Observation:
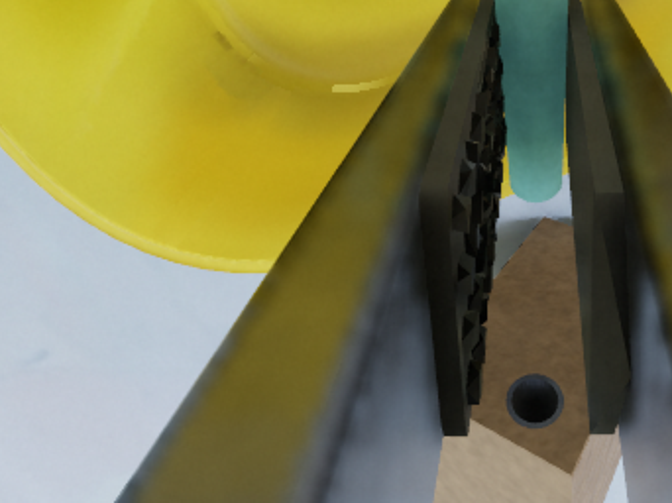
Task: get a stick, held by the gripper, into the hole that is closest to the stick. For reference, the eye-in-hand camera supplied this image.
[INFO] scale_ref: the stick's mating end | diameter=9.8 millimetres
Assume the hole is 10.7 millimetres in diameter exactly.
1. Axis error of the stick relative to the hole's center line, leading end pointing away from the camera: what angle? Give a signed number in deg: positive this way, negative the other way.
15

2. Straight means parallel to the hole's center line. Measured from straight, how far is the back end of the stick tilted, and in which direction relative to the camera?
15°, toward the camera

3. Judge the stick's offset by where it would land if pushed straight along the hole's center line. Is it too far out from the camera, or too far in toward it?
Too far in toward the camera, 8.7 mm.

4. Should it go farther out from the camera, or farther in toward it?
Farther out from the camera, 8.7 mm.
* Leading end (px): x=536, y=182
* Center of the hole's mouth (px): x=534, y=400
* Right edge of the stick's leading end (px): x=562, y=181
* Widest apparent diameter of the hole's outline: 47 px
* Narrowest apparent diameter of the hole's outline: 44 px
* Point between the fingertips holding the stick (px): x=533, y=66
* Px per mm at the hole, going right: 4.4
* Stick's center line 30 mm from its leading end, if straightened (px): x=535, y=20
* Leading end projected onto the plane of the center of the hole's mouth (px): x=537, y=438
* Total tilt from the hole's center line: 15°
